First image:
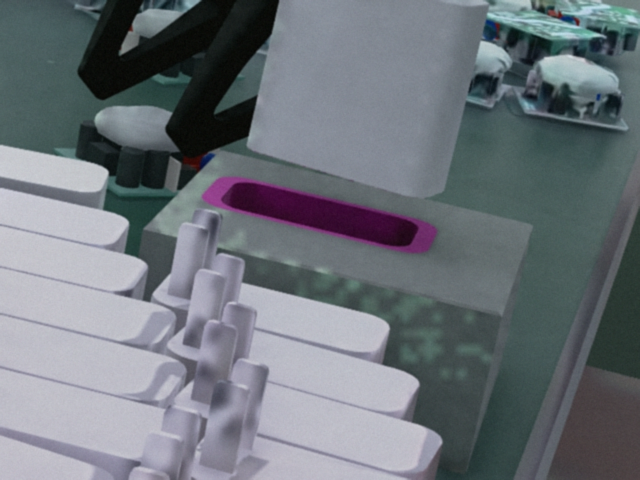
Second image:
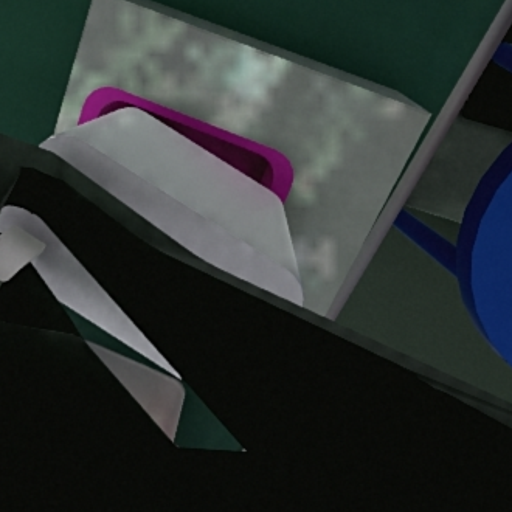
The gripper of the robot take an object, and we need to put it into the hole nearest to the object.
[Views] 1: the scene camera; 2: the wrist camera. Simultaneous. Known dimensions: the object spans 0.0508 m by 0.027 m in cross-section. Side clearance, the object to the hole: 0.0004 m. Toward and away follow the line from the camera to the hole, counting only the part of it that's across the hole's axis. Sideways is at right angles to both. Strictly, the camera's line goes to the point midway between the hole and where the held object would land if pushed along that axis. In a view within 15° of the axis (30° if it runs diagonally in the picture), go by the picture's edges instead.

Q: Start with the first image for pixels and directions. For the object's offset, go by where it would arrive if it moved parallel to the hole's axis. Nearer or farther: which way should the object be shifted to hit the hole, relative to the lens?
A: Farther
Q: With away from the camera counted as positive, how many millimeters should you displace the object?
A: 0.9 mm
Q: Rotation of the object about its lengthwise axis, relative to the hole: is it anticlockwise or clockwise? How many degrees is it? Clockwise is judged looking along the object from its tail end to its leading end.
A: 11.0° clockwise
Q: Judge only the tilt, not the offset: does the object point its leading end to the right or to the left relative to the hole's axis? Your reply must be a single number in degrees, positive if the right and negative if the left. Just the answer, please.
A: -1.6
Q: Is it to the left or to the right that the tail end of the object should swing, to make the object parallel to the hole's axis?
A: left
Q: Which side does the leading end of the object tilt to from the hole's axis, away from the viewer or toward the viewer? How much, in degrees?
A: 5.0° toward
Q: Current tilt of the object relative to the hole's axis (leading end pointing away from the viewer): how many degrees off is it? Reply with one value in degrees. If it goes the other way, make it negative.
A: -5.0
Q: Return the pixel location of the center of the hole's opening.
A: (320,213)
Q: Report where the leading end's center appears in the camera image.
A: (345,169)
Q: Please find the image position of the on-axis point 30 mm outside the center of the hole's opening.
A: (342,105)
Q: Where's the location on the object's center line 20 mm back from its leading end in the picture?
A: (362,95)
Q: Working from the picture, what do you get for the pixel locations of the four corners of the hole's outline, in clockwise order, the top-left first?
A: (238,178), (422,223), (407,250), (215,204)
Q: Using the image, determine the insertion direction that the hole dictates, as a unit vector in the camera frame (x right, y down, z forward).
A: [-0.19, 0.94, 0.29]
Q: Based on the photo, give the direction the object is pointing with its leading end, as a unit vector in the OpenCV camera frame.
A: [-0.22, 0.95, 0.21]
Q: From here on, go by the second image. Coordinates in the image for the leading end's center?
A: (179,195)
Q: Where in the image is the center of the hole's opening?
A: (174,173)
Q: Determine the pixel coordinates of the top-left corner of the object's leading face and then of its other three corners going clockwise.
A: (121,97), (294,205), (235,289), (71,185)
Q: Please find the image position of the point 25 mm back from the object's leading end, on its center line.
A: (165,223)
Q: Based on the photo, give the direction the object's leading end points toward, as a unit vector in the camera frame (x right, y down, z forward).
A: [0.16, -0.20, 0.97]
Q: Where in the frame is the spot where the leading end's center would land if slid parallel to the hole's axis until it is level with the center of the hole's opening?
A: (187,179)
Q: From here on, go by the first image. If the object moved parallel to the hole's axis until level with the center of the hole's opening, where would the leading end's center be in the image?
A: (335,217)
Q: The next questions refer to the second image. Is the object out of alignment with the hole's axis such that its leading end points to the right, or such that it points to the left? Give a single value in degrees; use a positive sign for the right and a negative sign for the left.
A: -0.2
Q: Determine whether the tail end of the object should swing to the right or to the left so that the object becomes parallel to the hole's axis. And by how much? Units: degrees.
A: 0.2° left
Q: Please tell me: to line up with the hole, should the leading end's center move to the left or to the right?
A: left
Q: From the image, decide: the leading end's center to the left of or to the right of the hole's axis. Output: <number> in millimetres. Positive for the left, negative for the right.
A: -4.1
